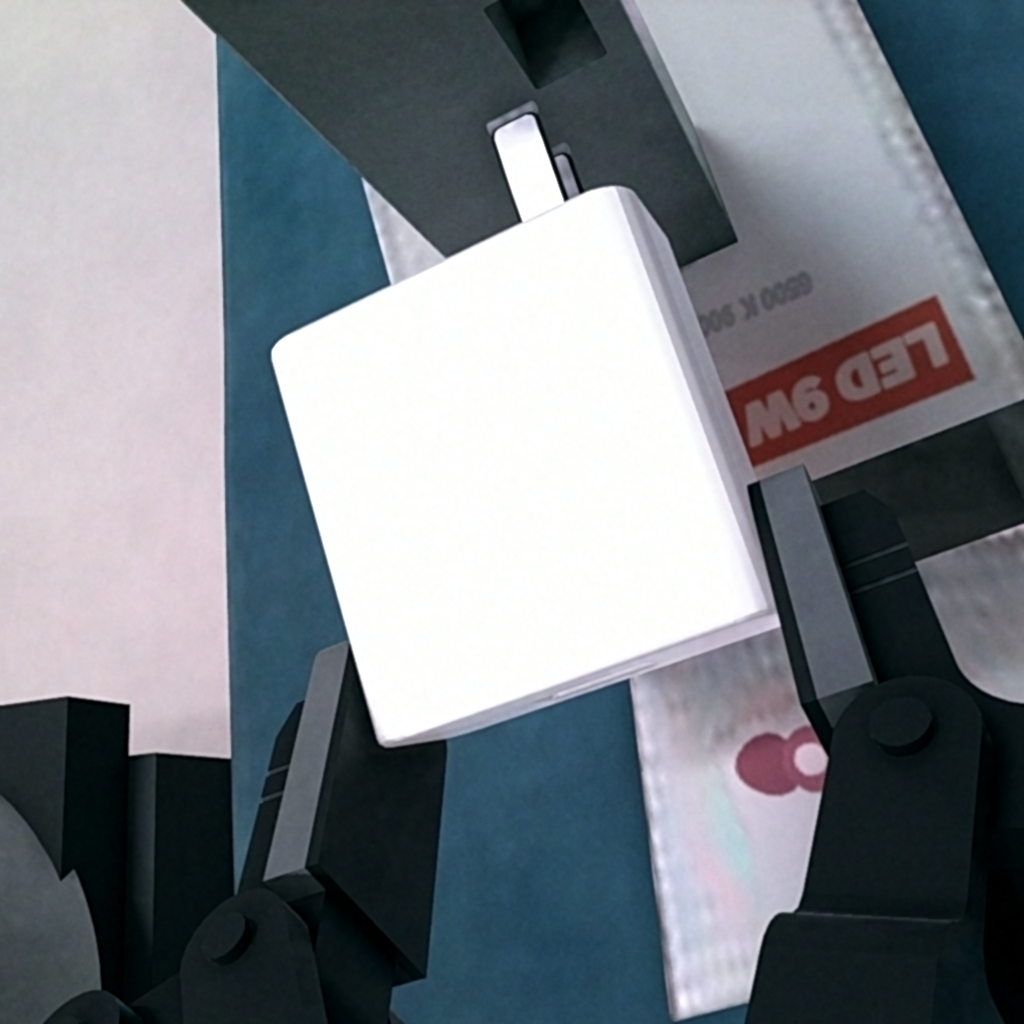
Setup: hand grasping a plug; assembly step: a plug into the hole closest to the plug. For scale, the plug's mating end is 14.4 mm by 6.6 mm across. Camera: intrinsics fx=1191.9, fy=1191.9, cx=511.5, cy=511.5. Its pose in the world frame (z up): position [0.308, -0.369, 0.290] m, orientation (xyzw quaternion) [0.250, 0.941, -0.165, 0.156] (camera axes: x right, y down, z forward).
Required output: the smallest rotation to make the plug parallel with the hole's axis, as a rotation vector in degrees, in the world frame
[7, -1, 0]

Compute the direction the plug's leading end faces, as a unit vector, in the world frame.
[-0.19, -0.97, 0.12]

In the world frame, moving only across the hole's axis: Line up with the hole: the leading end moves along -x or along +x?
-x

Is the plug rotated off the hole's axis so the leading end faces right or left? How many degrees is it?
left, 1 degree

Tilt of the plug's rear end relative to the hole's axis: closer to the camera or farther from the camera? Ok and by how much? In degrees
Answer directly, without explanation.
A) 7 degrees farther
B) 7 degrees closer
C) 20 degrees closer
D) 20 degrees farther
A

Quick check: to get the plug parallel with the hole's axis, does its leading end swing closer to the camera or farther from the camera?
farther

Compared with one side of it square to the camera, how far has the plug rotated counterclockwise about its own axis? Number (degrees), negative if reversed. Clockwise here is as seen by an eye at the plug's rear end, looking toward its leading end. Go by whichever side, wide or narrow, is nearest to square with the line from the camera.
11

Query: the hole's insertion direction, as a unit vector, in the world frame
[-0.19, -0.98, 0.00]

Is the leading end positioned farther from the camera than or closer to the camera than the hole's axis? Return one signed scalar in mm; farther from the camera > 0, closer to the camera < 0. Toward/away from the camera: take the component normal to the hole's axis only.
2

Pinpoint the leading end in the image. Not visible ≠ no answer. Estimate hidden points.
[527, 133]

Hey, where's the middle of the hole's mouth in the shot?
[547, 32]

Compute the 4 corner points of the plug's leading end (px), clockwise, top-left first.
[484, 121], [531, 97], [568, 144], [524, 166]

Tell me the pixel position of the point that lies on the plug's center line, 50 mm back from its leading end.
[653, 493]

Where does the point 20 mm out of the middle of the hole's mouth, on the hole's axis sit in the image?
[590, 155]

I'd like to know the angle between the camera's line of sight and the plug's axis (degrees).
60 degrees

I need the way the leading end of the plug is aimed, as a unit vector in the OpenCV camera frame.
[-0.30, -0.93, 0.23]

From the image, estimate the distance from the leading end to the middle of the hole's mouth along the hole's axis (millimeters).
12 mm
